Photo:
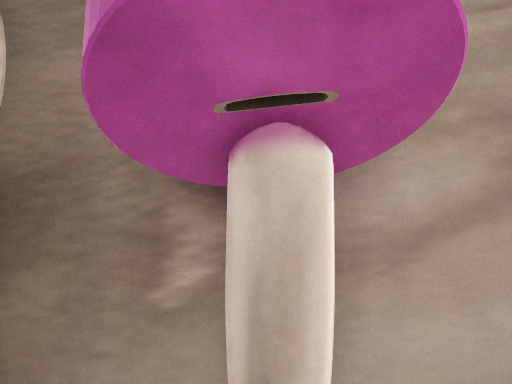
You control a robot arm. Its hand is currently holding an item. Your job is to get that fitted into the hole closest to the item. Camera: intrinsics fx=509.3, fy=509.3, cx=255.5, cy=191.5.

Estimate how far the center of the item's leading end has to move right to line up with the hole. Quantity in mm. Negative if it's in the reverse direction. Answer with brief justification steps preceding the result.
Leading end at [279, 123], hole at [276, 101]
Gap along the axis ≈ 4.7 mm
Pushed straight in, it lands at [276, 100]
Its miss has a component of 0.6 px right
Scale that way ≈ 5.99 px/mm
Offset = 0.6 / 5.99 = 0.1 mm
Answer: -0.1
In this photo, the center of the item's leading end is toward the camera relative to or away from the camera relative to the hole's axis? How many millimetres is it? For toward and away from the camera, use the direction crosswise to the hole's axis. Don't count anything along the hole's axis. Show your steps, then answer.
Leading end at [279, 123], hole at [276, 101]
Gap along the axis ≈ 4.7 mm
Pushed straight in, it lands at [276, 100]
Its miss has a component of 0.7 px toward the camera
Scale that way ≈ 3.65 px/mm
Offset = 0.7 / 3.65 = 0.2 mm
Answer: Toward, 0.2 mm
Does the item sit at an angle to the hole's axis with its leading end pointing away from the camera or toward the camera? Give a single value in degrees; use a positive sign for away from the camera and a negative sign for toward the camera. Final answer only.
-11
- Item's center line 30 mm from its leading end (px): [282, 312]
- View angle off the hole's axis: 53°
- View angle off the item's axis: 66°
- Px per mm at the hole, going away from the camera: 3.6
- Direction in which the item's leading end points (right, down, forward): [0.00, -0.96, 0.27]
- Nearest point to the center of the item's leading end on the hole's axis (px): [279, 124]
